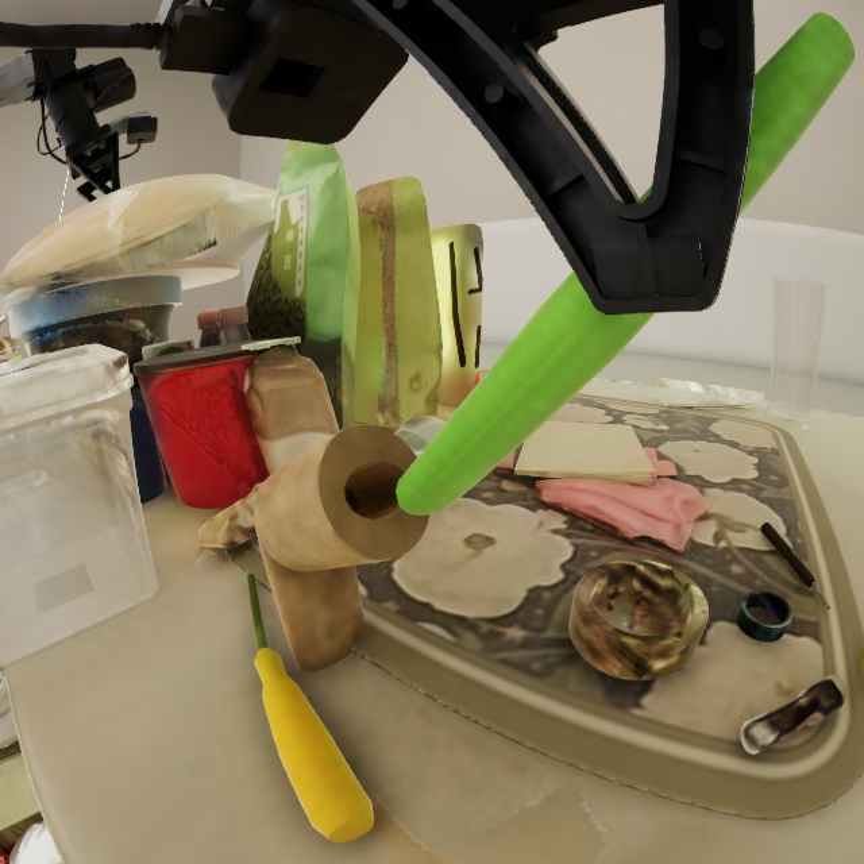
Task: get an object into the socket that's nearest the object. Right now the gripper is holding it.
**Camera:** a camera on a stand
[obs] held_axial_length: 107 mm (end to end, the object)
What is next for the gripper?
Tilt the object's tail end 18 degrees toward the bottom of the picture and 5 degrees to the far side, pivoting on its leading end. Shift the object 4.4 mm toward the top of the picture and 3.6 mm to the near side. Then guide it straight in.
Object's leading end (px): (420, 497)
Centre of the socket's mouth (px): (379, 489)
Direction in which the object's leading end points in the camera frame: [-0.49, 0.58, 0.65]
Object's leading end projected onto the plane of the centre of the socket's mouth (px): (397, 504)
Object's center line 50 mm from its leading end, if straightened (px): (654, 414)
